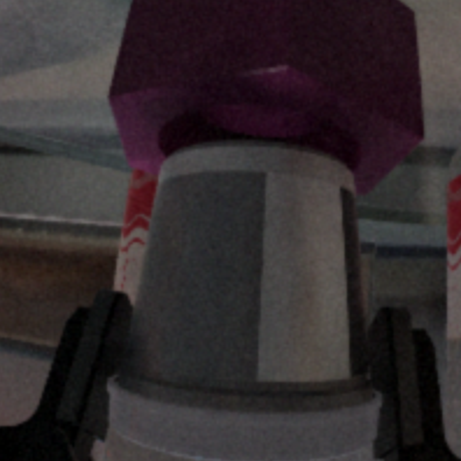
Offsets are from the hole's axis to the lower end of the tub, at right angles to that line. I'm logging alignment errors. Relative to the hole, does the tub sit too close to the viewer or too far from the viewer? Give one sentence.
It sits too close to the viewer.
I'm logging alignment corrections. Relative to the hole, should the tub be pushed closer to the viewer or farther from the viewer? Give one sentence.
It should be pushed farther from the viewer.
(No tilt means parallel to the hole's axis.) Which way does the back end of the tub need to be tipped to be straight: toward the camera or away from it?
The back end needs to be tipped toward the camera.
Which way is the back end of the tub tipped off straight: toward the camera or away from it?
The back end is tipped away from the camera.
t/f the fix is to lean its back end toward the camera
true
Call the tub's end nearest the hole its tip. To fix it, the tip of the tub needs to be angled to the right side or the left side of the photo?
It needs to be angled to the right side.
